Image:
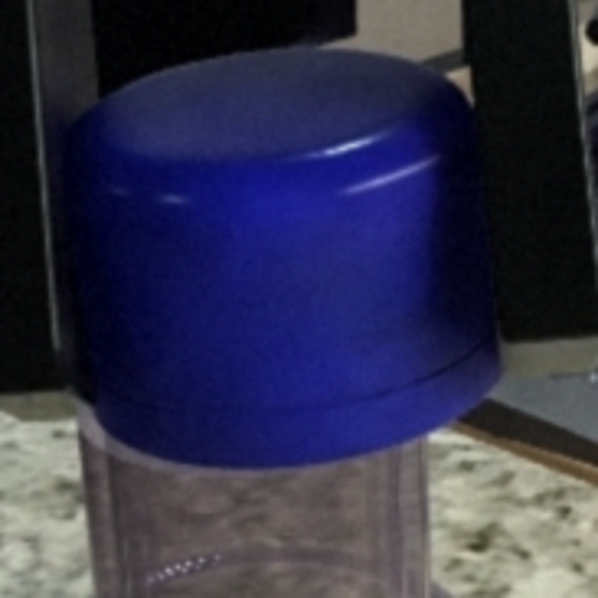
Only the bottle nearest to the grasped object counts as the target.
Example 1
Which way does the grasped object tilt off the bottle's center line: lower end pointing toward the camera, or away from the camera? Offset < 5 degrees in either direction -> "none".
none
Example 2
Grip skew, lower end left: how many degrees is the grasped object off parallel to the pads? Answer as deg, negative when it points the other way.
0
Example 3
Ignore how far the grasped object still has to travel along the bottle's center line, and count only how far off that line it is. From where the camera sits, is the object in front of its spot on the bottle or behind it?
in front
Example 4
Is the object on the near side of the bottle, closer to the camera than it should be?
Yes
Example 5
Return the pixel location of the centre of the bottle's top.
(252,399)
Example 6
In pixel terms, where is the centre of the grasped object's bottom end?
(300,373)
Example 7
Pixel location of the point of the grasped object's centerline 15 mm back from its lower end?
(271,172)
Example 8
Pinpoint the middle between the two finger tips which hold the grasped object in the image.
(291,384)
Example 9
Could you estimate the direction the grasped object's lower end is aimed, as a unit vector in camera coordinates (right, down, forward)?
[0.08, 0.85, 0.52]
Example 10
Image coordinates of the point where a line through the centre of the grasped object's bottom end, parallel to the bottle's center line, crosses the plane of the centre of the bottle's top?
(302,404)
